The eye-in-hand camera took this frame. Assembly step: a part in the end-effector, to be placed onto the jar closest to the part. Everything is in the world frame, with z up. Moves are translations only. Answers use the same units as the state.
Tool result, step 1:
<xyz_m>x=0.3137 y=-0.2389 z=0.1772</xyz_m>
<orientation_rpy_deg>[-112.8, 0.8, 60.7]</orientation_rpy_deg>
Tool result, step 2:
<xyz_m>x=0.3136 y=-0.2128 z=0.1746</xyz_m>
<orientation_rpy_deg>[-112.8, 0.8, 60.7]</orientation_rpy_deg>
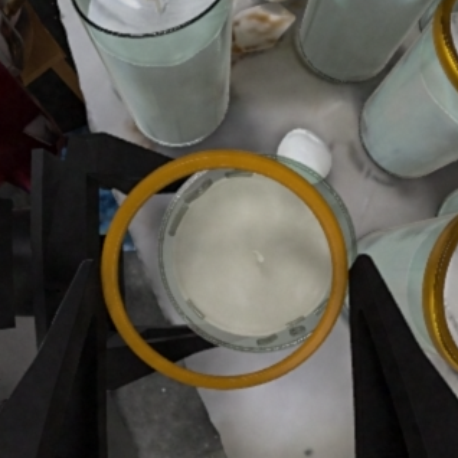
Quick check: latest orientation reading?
[-112.8, 0.8, 60.7]
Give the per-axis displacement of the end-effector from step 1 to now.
x=-0.0001 y=0.0261 z=-0.0026
